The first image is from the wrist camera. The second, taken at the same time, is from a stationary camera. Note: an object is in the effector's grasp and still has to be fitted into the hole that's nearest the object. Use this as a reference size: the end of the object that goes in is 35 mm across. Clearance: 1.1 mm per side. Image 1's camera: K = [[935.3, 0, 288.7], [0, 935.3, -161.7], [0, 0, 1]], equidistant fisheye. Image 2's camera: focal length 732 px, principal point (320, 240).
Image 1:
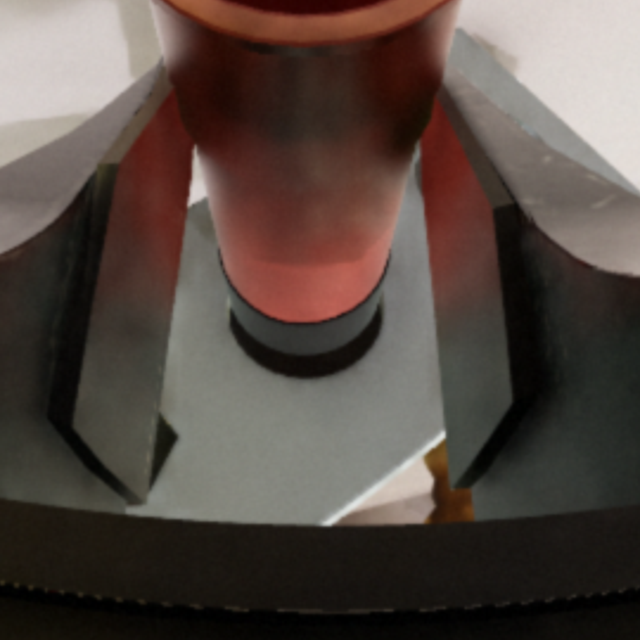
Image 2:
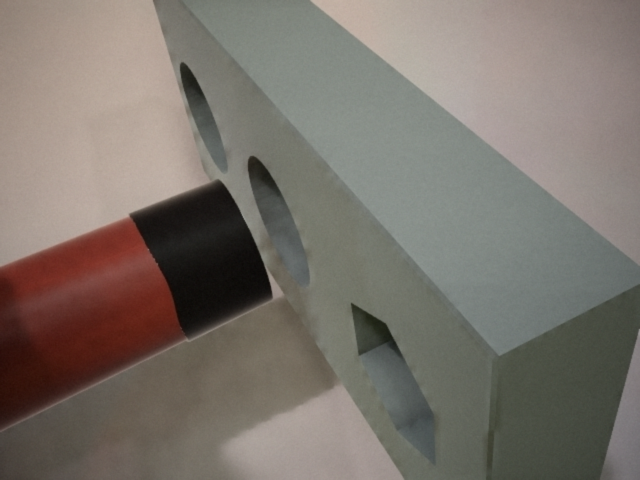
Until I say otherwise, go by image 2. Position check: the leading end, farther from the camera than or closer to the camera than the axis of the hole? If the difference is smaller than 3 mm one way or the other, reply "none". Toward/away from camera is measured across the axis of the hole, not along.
none
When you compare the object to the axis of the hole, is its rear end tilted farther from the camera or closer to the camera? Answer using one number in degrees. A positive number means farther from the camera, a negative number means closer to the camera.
1
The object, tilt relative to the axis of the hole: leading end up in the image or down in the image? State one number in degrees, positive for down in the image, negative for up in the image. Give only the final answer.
-1
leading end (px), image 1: (304, 284)
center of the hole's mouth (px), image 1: (305, 305)
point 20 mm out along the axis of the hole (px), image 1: (307, 276)
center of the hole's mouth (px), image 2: (277, 222)
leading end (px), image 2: (244, 240)
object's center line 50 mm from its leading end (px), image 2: (58, 322)
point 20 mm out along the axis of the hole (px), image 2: (206, 252)
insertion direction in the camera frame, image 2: [0.89, -0.39, 0.24]
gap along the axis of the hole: 10 mm
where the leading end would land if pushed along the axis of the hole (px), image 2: (277, 226)
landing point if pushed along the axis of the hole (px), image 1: (303, 298)
